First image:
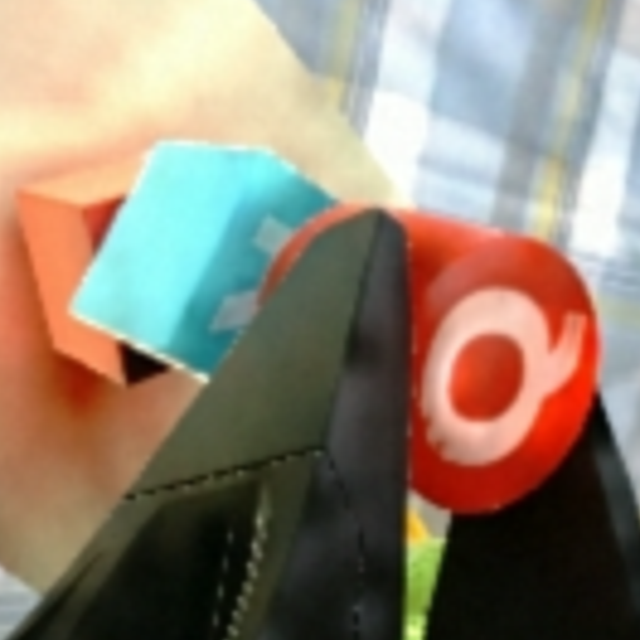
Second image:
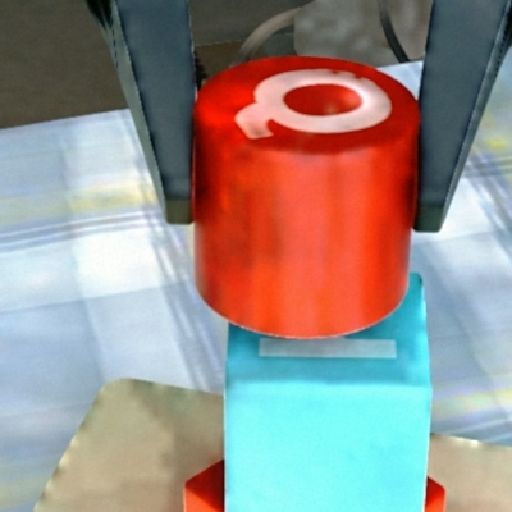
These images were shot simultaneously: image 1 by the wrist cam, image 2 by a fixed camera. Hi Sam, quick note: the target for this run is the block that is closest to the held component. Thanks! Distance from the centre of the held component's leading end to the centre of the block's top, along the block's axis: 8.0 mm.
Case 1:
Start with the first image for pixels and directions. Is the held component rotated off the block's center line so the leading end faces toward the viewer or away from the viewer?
away
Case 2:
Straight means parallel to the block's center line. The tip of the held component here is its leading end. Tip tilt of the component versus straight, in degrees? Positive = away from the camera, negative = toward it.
+2°
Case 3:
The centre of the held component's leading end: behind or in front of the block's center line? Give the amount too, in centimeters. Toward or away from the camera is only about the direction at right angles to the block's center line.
behind, 0.40 cm
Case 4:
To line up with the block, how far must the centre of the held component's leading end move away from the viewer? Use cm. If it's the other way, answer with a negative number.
-0.40
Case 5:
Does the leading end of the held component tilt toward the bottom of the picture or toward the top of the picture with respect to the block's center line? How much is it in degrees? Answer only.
up, 3°
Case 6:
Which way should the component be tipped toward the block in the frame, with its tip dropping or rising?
dropping
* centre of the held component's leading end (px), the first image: (352, 318)
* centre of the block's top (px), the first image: (295, 296)
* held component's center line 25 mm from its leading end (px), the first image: (482, 369)
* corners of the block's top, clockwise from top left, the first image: (264, 145), (412, 247), (323, 437), (158, 354)
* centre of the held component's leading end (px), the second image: (300, 281)
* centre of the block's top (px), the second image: (327, 325)
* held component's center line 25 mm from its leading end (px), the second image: (306, 124)
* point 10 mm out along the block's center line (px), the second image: (328, 269)
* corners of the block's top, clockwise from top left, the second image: (230, 266), (423, 269), (433, 391), (222, 387)
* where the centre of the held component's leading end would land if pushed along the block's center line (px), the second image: (299, 326)
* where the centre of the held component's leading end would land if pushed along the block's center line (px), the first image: (317, 308)
